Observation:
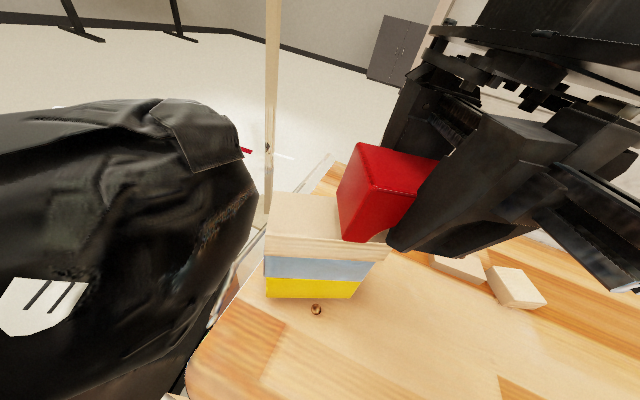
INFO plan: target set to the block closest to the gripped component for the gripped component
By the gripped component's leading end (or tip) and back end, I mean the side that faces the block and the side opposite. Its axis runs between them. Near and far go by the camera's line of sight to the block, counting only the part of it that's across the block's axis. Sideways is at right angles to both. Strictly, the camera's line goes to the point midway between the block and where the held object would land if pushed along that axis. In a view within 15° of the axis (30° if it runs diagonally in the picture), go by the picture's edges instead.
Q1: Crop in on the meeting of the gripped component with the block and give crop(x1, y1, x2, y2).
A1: crop(250, 10, 640, 400)
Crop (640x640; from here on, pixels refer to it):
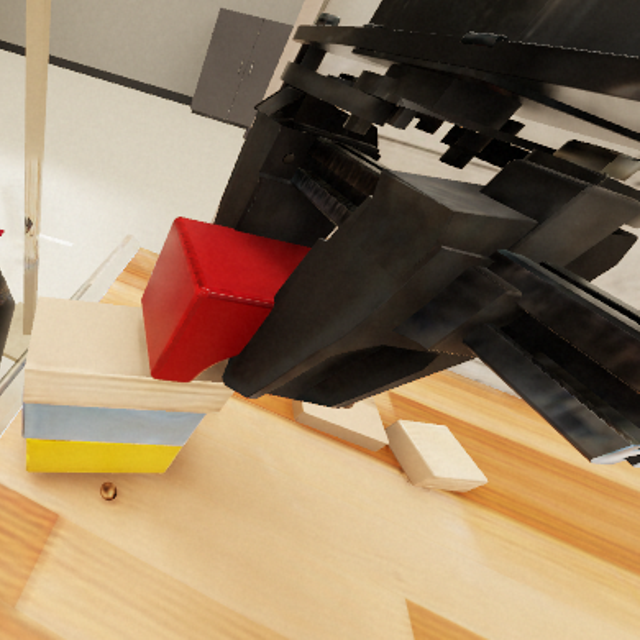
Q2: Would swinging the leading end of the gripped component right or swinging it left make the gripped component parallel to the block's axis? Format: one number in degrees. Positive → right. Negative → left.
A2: +3
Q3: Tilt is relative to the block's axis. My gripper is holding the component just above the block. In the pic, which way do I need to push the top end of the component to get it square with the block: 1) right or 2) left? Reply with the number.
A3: 2
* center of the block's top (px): (133, 337)
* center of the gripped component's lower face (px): (241, 350)
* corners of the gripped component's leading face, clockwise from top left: (138, 300), (306, 328), (356, 406), (149, 381)
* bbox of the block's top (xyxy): [23, 294, 240, 385]
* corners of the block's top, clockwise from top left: (37, 294), (213, 314), (240, 385), (23, 369)
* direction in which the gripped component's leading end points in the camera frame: [-0.25, 0.71, 0.66]
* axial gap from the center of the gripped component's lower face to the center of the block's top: 5.1 mm
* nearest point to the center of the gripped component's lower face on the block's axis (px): (137, 325)
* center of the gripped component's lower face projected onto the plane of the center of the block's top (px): (234, 361)
